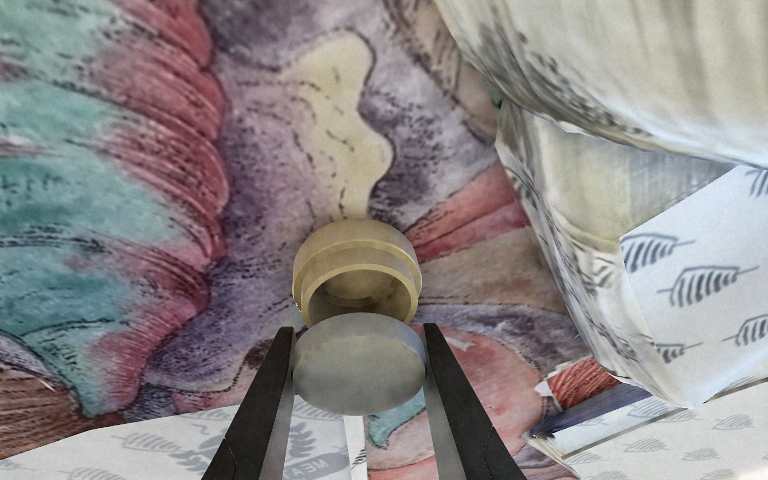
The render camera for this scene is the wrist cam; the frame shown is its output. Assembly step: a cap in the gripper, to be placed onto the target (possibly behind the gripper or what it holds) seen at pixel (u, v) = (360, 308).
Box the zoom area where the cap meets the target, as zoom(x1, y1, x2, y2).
zoom(270, 180, 500, 410)
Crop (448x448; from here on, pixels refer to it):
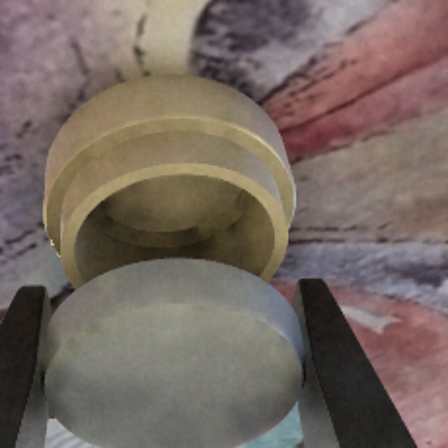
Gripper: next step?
Tilt the cap's tail end 3.5 deg to the right, pivoting on its leading end. Move the cap 1.7 mm to the right and 16.3 mm nearer to the camera. Then push it straight on.
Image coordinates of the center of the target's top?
(175,249)
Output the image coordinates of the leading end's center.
(174,343)
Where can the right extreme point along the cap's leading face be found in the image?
(300,334)
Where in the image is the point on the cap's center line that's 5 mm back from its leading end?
(174,371)
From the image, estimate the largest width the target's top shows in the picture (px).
230 px
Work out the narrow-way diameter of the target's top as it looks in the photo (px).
159 px
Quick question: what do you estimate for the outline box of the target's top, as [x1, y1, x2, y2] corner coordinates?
[59, 162, 288, 323]
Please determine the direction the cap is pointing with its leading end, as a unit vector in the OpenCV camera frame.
[-0.06, -0.61, 0.79]
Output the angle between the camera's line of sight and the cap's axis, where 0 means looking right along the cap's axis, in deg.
52.5 deg
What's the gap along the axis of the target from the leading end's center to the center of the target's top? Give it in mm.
4.4 mm
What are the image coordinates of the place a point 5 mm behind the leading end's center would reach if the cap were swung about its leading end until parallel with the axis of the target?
(176,371)
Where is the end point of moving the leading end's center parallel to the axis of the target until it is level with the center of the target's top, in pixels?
(171,321)
